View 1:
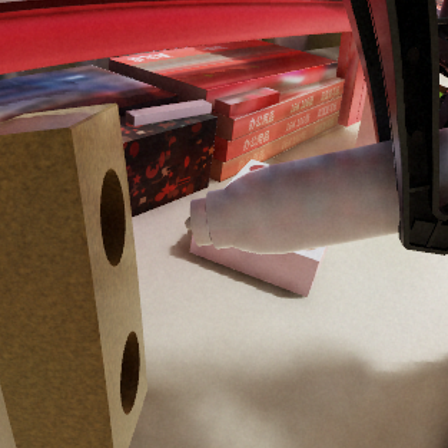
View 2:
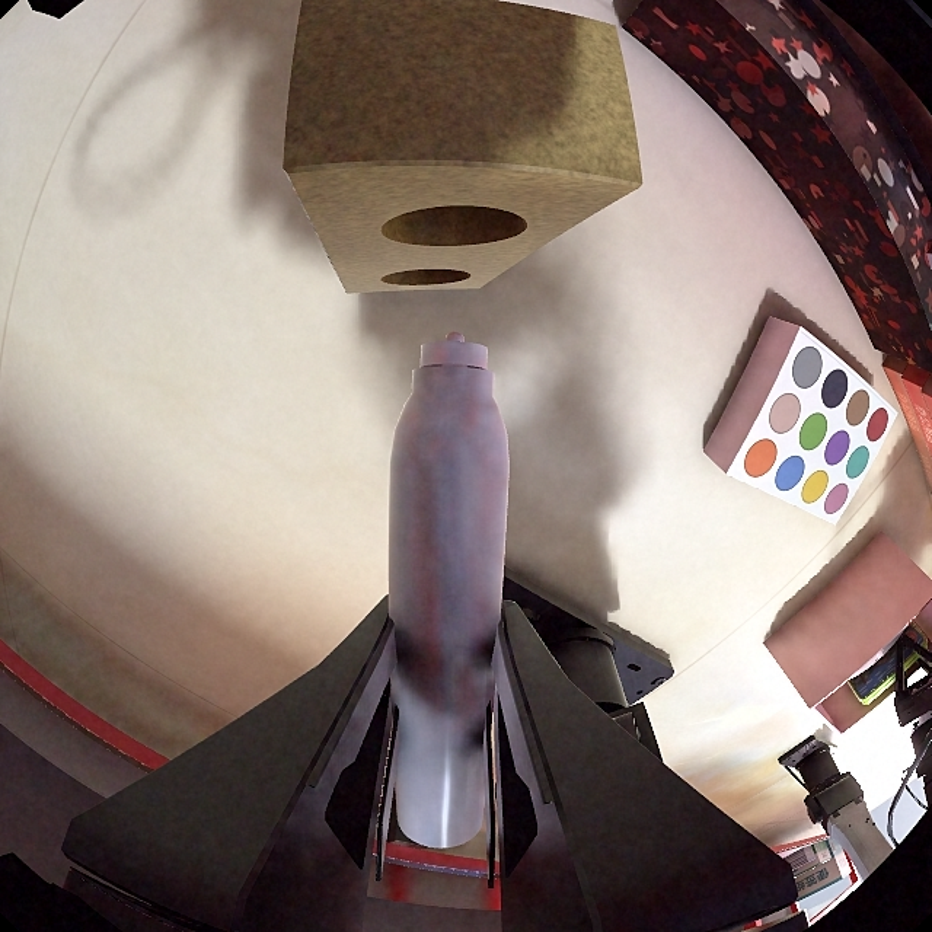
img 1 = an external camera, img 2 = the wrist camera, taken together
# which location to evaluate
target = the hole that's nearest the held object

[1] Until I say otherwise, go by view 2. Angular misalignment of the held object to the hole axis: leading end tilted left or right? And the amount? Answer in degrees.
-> 4° right
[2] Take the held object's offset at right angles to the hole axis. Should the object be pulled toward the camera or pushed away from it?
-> pulled
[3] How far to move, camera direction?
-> 3 mm toward the camera.
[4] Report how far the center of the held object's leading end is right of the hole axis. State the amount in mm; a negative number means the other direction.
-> -1
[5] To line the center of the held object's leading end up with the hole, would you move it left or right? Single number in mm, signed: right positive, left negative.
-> 1
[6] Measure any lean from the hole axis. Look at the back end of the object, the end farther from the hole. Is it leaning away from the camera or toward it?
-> Toward it
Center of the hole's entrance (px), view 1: [114, 217]
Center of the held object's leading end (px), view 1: [185, 224]
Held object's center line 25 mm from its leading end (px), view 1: [275, 209]
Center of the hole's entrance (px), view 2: [454, 228]
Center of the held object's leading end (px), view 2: [454, 331]
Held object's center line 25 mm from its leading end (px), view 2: [449, 460]
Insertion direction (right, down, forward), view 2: [-0.04, -0.97, -0.24]
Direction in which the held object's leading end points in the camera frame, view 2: [0.04, -1.00, -0.09]
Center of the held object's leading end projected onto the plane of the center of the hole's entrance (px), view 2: [451, 233]
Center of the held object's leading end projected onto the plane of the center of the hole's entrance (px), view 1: [115, 227]
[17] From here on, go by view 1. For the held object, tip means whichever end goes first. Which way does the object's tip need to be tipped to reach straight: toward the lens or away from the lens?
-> Toward the lens, by 8°.
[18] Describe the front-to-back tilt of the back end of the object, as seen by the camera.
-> Leaning toward the camera
